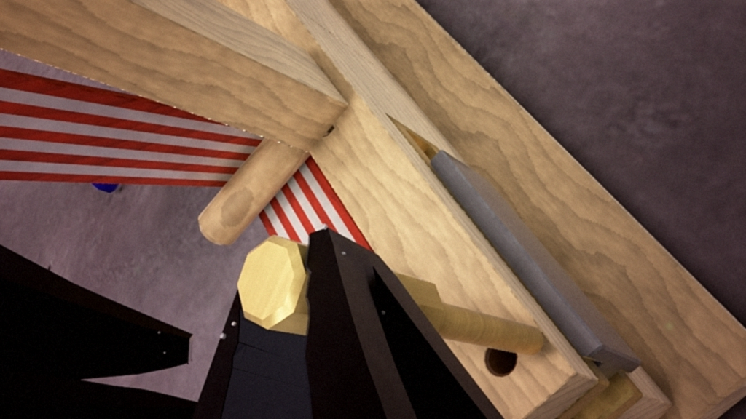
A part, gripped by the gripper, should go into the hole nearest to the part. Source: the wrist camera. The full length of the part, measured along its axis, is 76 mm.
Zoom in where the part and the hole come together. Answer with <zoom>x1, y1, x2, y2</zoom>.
<zoom>460, 219, 660, 419</zoom>
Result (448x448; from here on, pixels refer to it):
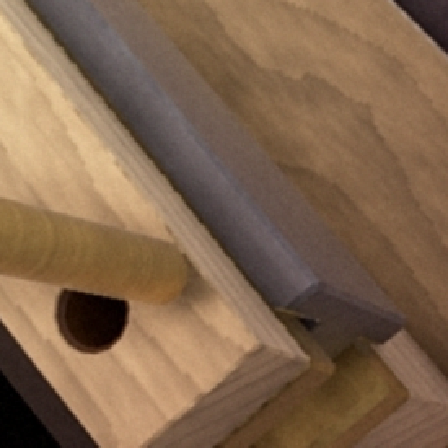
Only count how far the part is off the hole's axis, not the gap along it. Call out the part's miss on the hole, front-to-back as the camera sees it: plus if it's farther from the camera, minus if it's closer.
-7 mm
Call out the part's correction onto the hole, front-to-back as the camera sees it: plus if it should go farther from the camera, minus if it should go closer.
+7 mm
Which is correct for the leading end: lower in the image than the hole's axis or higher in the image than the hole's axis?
higher
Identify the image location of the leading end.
(163, 274)
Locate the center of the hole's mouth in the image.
(91, 311)
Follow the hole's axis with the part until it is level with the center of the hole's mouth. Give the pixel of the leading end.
(172, 277)
